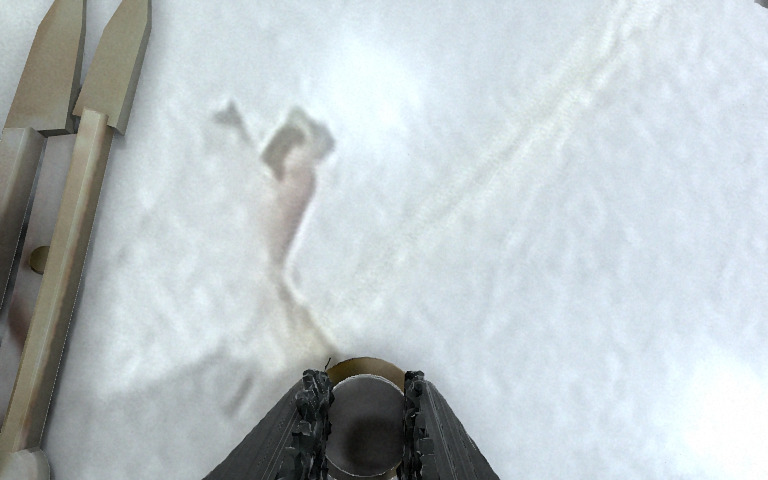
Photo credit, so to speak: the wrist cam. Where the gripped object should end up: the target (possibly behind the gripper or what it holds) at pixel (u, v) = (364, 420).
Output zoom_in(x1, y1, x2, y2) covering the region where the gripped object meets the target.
zoom_in(280, 280, 480, 480)
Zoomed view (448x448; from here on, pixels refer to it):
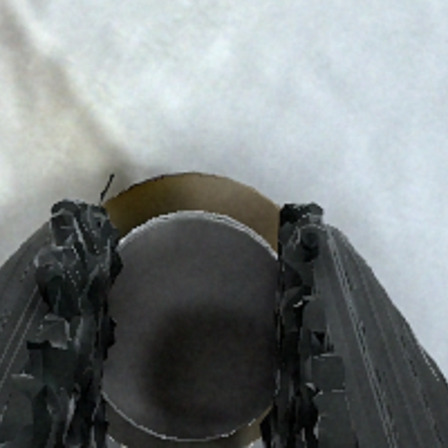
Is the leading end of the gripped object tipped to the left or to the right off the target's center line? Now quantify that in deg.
2 deg right
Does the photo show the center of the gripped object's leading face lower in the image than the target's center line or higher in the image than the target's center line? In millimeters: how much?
0.2 mm higher
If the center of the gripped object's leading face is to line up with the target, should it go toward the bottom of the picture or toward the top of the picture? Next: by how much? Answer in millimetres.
0.2 mm down
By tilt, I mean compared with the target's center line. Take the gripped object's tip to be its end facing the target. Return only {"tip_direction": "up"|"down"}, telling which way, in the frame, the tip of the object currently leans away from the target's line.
{"tip_direction": "up"}
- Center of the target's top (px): (189, 314)
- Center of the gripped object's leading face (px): (192, 317)
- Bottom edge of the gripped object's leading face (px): (191, 427)
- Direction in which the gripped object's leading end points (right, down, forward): [-0.01, 0.12, 0.99]
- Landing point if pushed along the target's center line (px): (191, 312)
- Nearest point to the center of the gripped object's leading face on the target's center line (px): (190, 319)
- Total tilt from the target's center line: 7 deg
